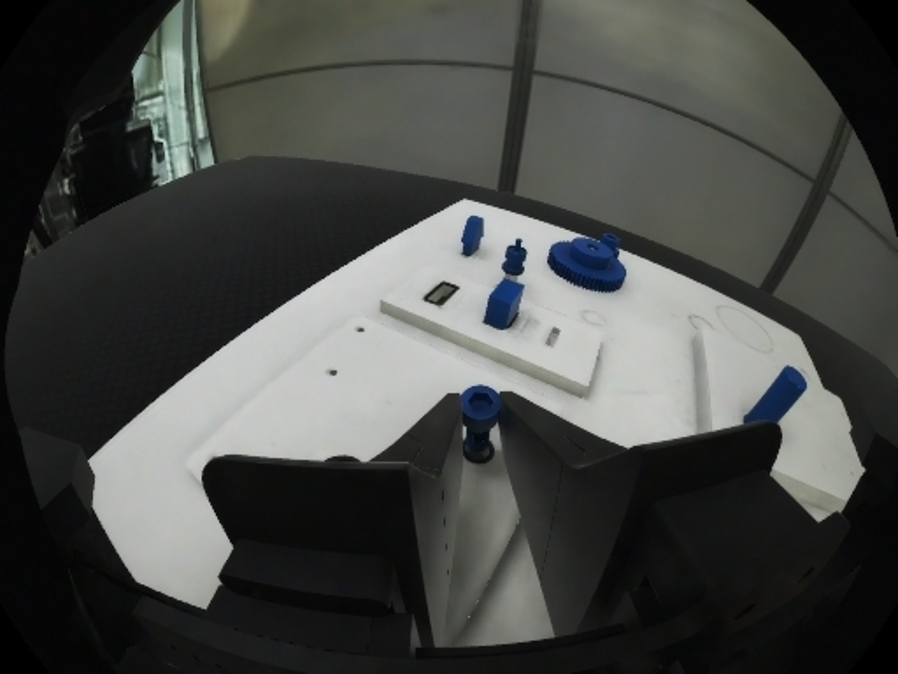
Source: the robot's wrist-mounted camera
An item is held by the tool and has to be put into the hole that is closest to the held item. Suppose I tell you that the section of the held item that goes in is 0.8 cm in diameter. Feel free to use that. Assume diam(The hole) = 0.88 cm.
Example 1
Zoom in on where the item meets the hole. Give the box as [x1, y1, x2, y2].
[400, 350, 580, 530]
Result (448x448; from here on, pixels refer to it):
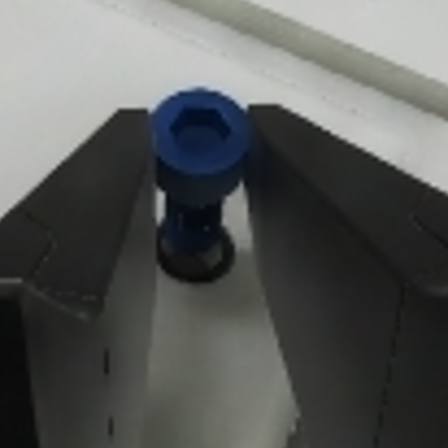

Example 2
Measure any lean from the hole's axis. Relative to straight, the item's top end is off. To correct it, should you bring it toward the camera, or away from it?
away

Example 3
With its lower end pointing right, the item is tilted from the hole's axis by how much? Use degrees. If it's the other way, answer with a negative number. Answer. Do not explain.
5

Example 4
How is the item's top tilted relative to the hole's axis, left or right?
left

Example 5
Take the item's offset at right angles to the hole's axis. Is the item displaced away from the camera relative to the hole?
Yes
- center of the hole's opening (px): [192, 246]
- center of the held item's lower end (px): [191, 232]
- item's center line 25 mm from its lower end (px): [199, 142]
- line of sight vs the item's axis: 26°
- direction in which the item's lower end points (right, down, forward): [0.03, 0.68, 0.73]
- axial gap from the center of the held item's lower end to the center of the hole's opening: 1.4 mm
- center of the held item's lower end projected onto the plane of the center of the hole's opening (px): [190, 237]
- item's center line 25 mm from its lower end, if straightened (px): [222, 123]
